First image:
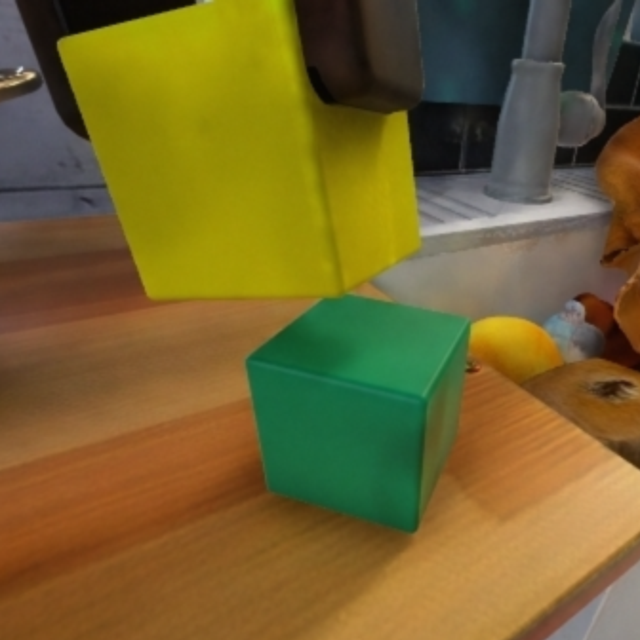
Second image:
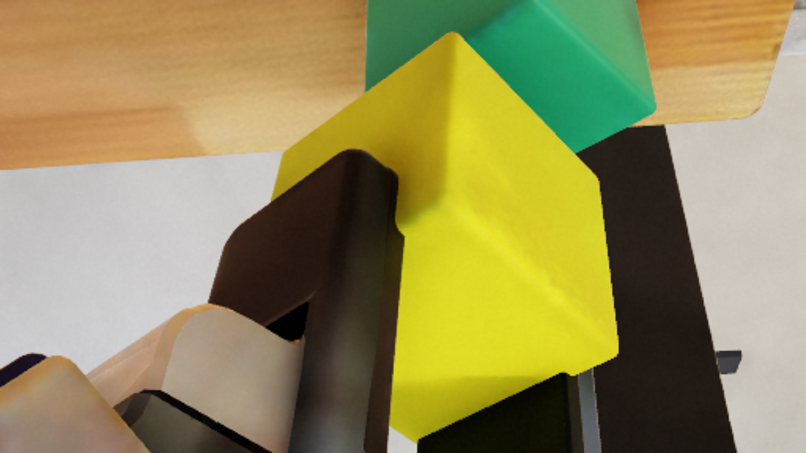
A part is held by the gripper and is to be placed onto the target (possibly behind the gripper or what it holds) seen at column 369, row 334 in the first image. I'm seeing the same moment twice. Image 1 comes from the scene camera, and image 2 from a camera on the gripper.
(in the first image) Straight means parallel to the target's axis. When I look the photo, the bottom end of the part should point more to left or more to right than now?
left

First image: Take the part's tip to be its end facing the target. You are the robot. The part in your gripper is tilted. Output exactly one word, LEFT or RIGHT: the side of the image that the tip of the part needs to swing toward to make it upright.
LEFT

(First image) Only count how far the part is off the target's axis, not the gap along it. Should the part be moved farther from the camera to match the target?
Yes

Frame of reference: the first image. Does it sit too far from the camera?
No.

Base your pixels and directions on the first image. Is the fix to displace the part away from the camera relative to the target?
Yes

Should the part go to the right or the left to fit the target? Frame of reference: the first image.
It should go to the right.

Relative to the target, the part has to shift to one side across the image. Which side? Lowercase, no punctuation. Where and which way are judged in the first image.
right

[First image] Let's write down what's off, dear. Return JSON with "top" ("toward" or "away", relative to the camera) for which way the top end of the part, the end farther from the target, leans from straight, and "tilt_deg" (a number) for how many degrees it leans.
{"top": "away", "tilt_deg": 10}
